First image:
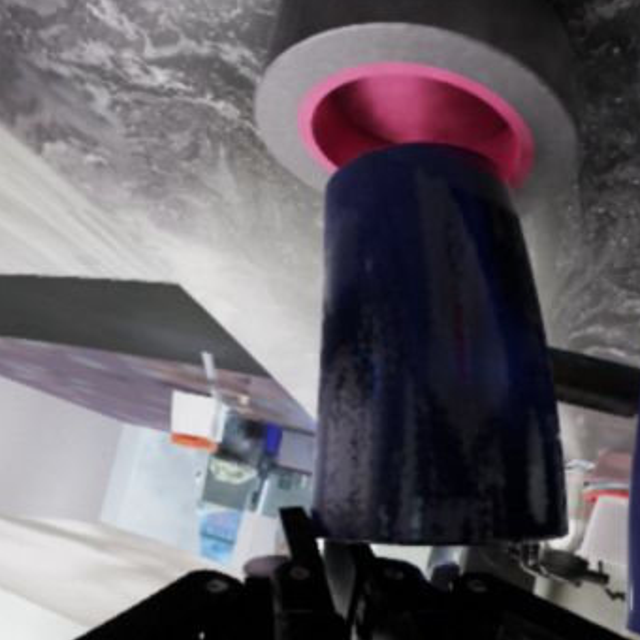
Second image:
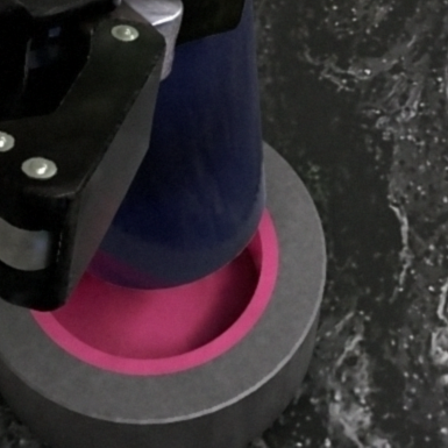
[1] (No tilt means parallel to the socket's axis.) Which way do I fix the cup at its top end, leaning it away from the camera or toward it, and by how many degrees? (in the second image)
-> Toward the camera, 11°
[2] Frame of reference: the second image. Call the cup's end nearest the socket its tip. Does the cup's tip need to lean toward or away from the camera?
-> It needs to lean away from the camera.
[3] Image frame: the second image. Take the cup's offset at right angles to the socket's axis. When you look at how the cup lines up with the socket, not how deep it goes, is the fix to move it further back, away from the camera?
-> No
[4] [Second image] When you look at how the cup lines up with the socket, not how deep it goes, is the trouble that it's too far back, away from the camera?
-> Yes
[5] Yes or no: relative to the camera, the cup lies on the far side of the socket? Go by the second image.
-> Yes
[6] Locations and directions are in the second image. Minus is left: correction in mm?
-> -5 mm
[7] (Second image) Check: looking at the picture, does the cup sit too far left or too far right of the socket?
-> Too far right
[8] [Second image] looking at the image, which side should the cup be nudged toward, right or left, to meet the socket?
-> left
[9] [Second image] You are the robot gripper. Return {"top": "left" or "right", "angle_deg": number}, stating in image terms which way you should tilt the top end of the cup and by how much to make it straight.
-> {"top": "right", "angle_deg": 9}
